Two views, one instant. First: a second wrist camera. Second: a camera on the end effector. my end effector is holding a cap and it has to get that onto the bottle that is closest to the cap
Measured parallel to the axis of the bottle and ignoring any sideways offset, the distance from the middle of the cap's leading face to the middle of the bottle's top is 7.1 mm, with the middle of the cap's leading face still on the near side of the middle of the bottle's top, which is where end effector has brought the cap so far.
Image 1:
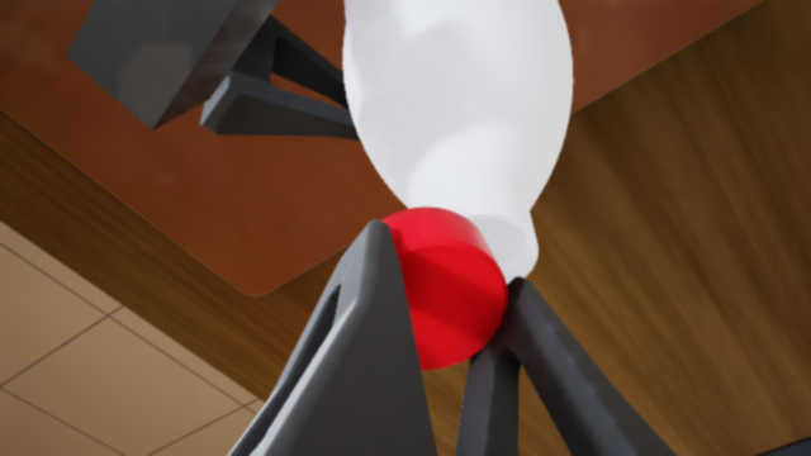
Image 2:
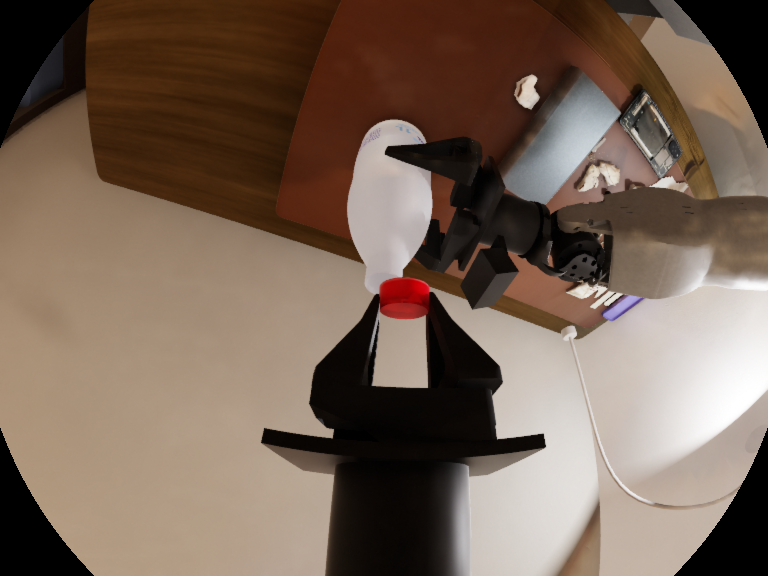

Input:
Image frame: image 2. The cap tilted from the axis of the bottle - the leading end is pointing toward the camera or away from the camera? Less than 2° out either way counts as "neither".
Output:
toward
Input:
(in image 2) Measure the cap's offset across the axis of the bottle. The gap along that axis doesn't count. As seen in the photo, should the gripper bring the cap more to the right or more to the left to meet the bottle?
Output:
It should bring it more to the left.
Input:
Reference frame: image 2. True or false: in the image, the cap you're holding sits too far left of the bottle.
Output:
False
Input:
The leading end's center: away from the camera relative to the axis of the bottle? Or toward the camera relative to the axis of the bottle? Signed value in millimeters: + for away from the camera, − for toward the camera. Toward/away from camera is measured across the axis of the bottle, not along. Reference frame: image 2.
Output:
-5.6
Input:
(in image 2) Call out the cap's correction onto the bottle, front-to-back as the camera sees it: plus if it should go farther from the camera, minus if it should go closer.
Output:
+5.6 mm
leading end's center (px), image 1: (421, 271)
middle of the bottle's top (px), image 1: (483, 256)
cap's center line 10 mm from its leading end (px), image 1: (428, 296)
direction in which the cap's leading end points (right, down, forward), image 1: [-0.14, -0.44, 0.89]
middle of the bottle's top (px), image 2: (383, 284)
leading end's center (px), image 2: (404, 288)
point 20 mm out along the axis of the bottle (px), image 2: (381, 309)
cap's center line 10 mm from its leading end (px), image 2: (404, 303)
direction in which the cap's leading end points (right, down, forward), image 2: [0.05, -0.91, 0.42]
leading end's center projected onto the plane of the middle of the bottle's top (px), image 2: (404, 279)
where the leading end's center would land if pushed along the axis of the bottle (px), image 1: (420, 250)
